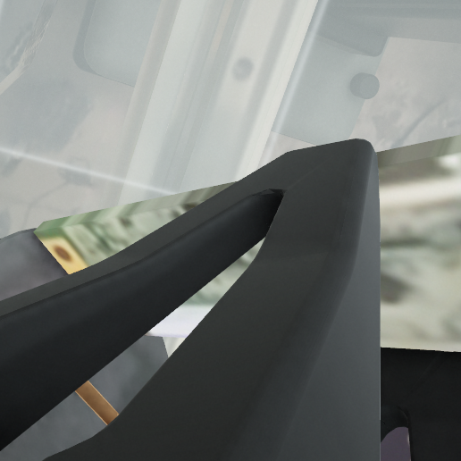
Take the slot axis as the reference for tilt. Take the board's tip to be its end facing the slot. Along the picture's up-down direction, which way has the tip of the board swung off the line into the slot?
Upward
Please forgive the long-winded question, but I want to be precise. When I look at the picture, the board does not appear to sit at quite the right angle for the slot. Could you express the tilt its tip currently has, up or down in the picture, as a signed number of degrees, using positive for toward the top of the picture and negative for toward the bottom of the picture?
+11°
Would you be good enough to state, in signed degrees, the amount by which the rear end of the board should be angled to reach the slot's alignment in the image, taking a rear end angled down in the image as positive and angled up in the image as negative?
-11°
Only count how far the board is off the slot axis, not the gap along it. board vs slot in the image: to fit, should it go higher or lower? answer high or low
low
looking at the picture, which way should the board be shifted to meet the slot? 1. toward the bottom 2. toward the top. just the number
1
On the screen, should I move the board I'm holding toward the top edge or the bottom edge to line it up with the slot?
bottom
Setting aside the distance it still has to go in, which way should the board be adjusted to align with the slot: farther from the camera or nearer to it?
Nearer
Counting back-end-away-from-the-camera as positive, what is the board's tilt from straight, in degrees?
-16 degrees
